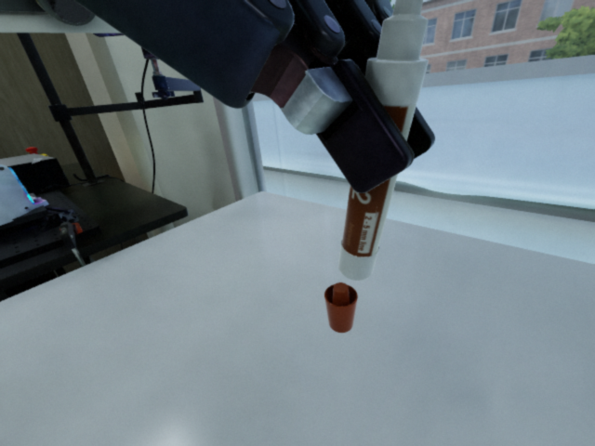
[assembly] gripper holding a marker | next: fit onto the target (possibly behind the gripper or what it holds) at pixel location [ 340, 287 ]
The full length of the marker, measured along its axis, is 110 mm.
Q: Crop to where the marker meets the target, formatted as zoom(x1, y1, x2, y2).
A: zoom(300, 220, 420, 340)
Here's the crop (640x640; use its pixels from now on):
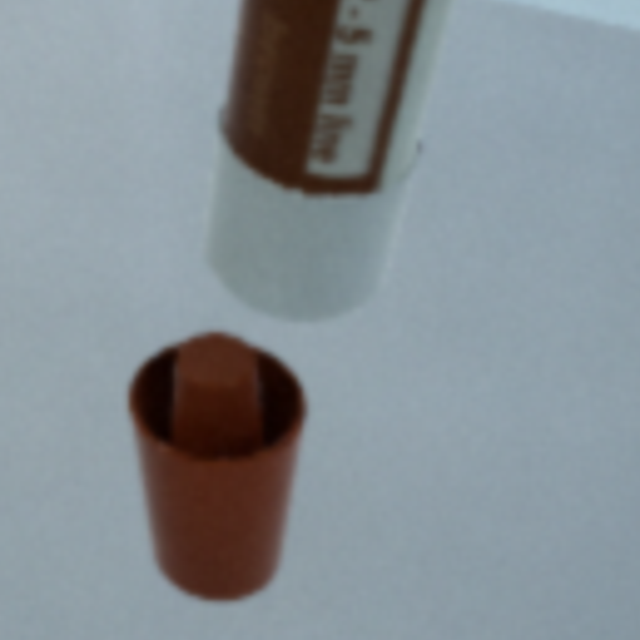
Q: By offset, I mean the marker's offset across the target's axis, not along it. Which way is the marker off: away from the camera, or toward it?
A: toward
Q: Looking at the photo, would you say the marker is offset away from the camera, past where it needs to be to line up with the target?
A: No
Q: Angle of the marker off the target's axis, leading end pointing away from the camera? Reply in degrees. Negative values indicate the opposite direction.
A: 9.7
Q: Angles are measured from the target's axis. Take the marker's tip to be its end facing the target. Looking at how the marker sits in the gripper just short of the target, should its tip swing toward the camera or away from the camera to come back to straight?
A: Its tip should swing 9.7° toward the camera.
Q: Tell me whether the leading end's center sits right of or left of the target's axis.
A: Right
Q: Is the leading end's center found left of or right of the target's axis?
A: Right
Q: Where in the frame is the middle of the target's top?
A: [216, 357]
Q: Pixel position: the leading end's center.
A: [293, 255]
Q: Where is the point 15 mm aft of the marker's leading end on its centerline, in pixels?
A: [314, 142]
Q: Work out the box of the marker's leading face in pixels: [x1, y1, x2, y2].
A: [201, 189, 386, 328]
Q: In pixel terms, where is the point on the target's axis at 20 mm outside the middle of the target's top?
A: [215, 201]
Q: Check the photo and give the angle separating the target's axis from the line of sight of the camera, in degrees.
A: 48.3
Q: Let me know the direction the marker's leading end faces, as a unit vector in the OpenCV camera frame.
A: [0.01, 0.79, 0.61]
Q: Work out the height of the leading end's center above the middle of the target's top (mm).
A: 15.8
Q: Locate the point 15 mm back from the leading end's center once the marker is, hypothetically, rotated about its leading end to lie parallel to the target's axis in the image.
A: [296, 124]
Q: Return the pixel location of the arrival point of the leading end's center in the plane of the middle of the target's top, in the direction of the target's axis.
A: [289, 379]
